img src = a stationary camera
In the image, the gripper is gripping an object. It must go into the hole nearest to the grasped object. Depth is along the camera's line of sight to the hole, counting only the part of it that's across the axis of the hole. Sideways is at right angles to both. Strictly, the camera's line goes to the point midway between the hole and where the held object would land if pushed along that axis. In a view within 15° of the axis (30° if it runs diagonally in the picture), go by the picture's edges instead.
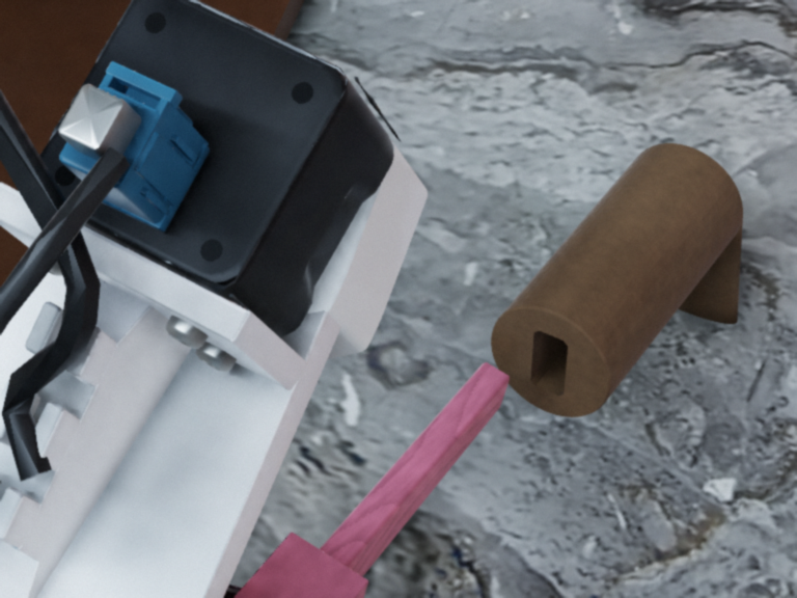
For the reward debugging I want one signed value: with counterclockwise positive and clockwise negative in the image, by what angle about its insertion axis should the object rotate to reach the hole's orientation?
12°
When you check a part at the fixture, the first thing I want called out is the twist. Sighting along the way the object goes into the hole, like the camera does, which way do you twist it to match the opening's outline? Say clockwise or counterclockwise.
counterclockwise
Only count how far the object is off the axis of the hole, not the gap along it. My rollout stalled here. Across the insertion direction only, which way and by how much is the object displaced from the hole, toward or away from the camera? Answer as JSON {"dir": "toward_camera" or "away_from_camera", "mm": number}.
{"dir": "away_from_camera", "mm": 4.4}
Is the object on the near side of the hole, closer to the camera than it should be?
No
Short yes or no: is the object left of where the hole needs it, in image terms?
Yes
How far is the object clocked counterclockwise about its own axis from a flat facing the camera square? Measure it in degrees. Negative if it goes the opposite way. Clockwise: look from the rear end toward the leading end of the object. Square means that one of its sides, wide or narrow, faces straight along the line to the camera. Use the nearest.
14
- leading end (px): (493, 382)
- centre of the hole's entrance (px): (549, 363)
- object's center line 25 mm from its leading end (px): (425, 463)
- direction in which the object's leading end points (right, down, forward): [0.52, -0.56, 0.64]
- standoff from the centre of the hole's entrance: 8.6 mm
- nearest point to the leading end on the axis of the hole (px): (526, 390)
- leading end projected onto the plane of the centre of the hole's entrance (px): (515, 356)
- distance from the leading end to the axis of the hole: 7.2 mm
